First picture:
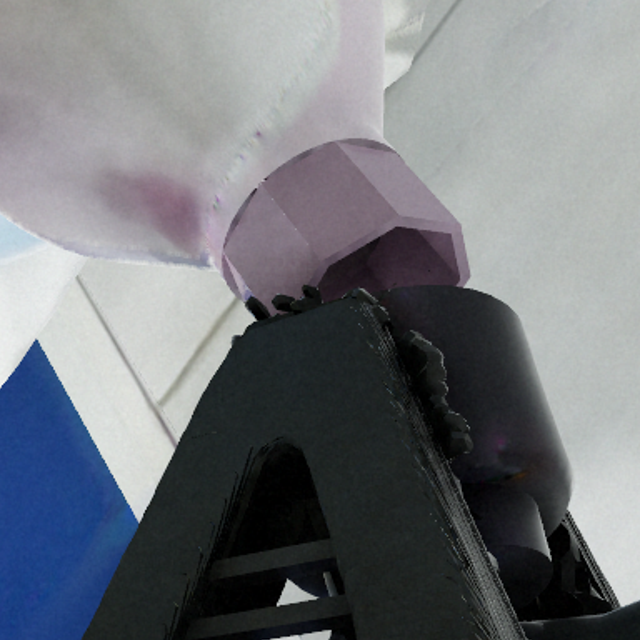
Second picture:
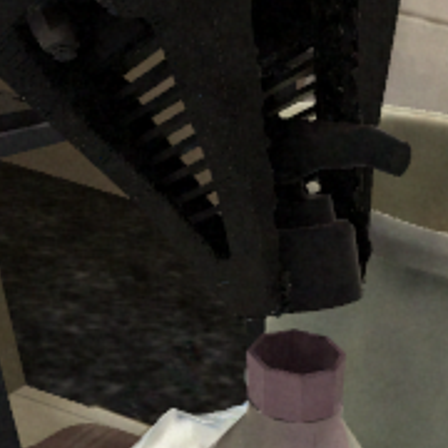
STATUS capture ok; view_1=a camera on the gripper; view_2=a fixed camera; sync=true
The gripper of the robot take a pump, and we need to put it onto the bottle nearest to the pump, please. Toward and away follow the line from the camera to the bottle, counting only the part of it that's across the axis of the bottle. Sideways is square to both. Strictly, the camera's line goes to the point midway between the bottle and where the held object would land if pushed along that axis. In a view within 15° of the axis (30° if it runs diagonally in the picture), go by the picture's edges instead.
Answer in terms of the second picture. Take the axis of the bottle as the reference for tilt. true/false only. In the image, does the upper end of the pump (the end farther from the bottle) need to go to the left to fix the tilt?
false

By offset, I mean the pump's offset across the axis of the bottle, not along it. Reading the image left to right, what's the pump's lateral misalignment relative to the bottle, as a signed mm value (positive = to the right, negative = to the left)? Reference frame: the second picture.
+1.2 mm

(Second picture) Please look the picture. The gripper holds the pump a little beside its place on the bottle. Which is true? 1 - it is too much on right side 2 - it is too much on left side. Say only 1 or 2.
1

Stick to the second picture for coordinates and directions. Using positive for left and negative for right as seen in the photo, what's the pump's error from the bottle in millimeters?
-1.2 mm

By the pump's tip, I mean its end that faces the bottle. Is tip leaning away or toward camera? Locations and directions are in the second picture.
toward

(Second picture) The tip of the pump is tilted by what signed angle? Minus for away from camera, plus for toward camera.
+14.1°

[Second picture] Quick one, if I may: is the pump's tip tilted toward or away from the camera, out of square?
Toward

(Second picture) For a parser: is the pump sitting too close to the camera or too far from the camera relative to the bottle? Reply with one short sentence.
It is too far from the camera.

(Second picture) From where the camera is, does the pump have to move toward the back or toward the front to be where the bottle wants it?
front

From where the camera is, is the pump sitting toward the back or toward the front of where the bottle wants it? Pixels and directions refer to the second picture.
back
